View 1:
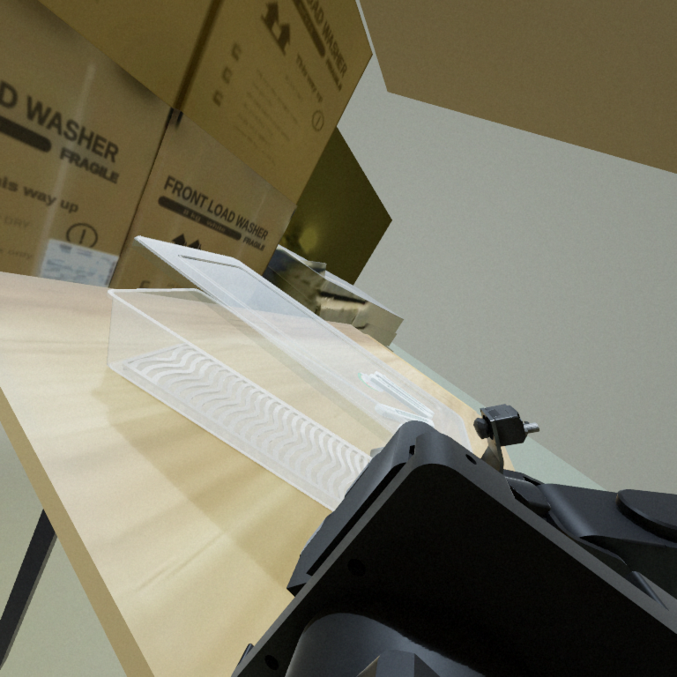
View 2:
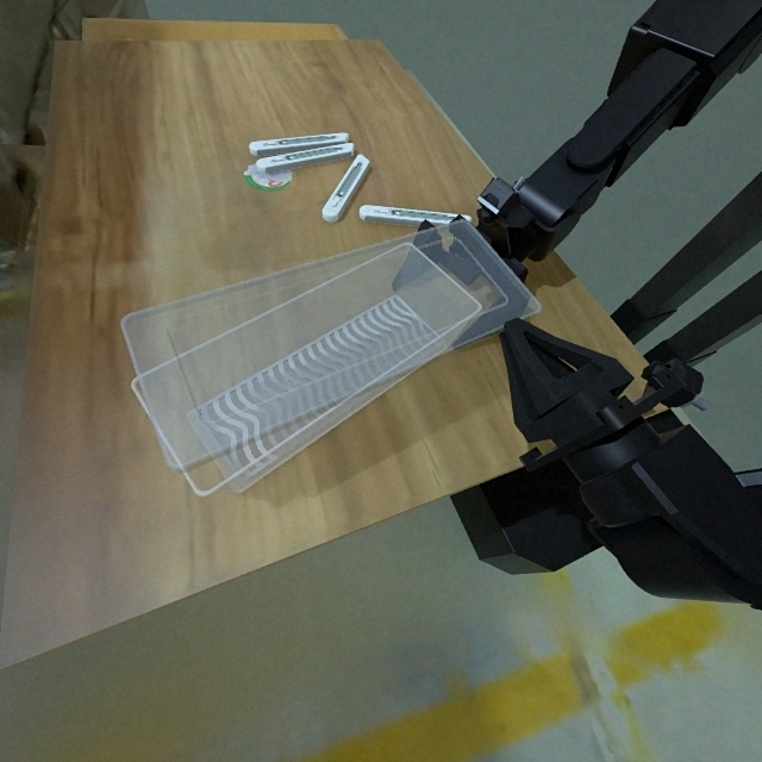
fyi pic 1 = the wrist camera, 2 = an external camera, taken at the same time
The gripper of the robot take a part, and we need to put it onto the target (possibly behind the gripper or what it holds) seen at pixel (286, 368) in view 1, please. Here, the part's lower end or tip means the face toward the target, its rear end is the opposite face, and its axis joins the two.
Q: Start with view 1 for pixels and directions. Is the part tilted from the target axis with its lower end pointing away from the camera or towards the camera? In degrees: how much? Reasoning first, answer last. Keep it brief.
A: If it were straight, the part would be seen about 73° from end-on
It's seen about 70° from end-on
Its rear end leans 73 - 70 = 3° towards the camera, so its lower end points away from the camera
Final answer: 3° away
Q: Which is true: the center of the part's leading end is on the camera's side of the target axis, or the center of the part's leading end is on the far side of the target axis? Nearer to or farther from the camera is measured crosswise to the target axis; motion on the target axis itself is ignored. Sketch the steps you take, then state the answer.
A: View 1: lower end at (311, 344), target at (286, 368)
View 2: lower end at (355, 319), target at (329, 339)
Let g be the gap along the axis, d the offset away from view 1's camera, and s the offset to the right in view 1
s ≈ 8.1 mm
In view 1 it looks 26.6 mm out along the axis: 0.91 g + 0.41 d - 0.01 s = 26.6
In view 2 it looks 19.6 mm across the axis (right is positive): -0.67 d + 0.74 s = 19.6
Solving: g = 38.5 mm, d = -20.3 mm
Final answer: Camera's side
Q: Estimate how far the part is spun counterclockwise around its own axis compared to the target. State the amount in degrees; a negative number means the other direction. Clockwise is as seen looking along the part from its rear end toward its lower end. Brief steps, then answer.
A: Across its lower end, its midline runs from (190, 256) to (465, 457)
Matched to the target, that would run from (167, 253) to (458, 438)
So it's rolled about 10° clockwise
Final answer: -10
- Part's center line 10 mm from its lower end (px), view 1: (316, 334)
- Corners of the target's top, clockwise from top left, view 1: (102, 288), (197, 288), (409, 421), (427, 494)
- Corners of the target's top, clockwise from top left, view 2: (126, 380), (408, 239), (486, 307), (199, 501)
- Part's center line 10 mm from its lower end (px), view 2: (356, 311)
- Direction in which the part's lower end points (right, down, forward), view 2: [-0.15, 0.46, 0.88]
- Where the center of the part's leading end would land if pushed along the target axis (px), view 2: (353, 348)
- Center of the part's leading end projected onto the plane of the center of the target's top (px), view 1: (289, 381)
